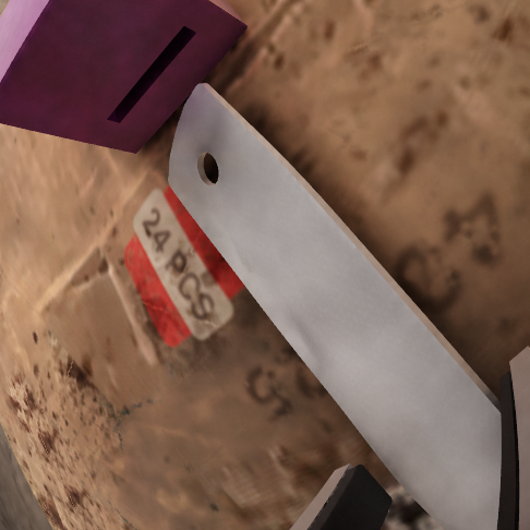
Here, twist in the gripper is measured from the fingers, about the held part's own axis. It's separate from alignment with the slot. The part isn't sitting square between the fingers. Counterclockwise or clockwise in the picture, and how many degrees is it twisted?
Counterclockwise, 22°

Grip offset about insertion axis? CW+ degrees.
-22°

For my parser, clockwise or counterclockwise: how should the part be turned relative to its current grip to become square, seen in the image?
clockwise

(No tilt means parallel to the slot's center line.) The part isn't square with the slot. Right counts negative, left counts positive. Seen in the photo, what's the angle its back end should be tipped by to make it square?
9°

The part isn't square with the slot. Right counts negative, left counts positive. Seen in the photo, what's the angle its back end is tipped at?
-9°

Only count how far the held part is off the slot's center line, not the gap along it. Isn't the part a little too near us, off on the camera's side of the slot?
No

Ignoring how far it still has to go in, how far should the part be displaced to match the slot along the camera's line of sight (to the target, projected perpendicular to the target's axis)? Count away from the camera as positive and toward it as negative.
-2.9 mm

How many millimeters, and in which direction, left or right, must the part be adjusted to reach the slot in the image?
0.7 mm, left

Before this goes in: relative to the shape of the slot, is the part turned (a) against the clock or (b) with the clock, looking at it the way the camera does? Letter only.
a

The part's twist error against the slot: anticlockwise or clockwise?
The twist error is anticlockwise.

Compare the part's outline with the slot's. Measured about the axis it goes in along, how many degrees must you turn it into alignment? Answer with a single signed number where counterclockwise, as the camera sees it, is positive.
-23 degrees

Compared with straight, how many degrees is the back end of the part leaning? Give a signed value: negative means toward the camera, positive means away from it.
-4°

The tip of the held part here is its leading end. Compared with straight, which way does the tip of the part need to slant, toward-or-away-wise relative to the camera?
Toward the camera
